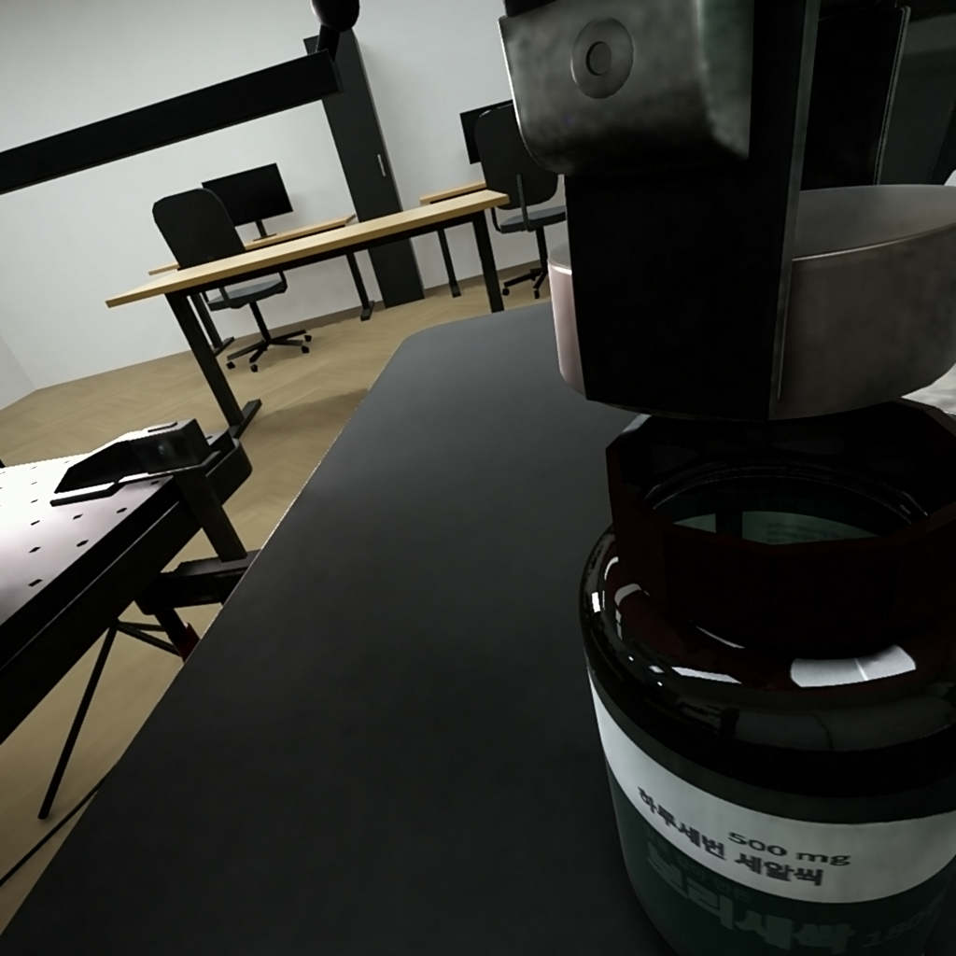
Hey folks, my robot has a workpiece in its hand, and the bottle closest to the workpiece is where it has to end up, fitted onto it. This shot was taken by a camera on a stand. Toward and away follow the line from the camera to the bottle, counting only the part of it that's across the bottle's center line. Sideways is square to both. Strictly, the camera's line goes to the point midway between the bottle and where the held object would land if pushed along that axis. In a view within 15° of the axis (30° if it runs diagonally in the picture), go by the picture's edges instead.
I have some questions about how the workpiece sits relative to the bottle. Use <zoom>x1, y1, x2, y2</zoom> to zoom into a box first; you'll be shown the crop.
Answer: <zoom>416, 170, 956, 710</zoom>
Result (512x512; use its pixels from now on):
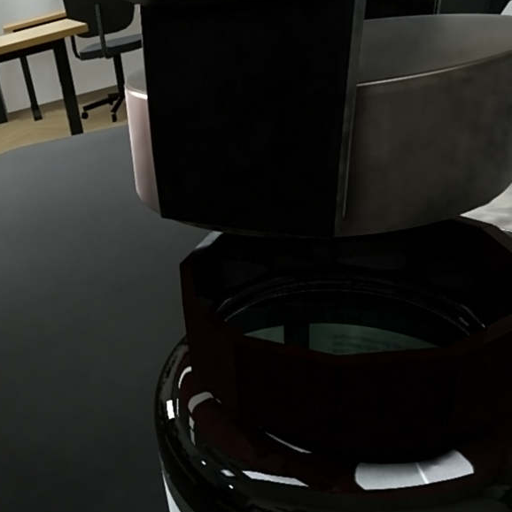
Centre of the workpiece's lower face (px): (301, 167)
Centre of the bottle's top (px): (337, 263)
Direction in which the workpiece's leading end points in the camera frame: [0.17, 0.86, 0.49]
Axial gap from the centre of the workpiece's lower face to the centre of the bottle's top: 11.1 mm
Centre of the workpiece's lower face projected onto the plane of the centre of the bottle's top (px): (302, 227)

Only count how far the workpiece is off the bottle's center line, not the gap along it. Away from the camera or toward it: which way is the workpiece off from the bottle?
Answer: away

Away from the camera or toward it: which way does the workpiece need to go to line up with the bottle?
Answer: toward

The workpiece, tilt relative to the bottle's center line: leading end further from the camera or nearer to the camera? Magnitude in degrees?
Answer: 1 degree nearer

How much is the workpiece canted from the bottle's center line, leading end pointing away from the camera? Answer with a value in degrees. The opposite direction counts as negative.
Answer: -1

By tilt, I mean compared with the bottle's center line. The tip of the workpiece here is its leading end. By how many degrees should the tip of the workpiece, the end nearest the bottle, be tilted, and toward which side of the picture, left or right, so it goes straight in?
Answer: 3° to the right

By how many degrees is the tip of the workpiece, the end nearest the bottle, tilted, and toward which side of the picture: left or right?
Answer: 3° to the left
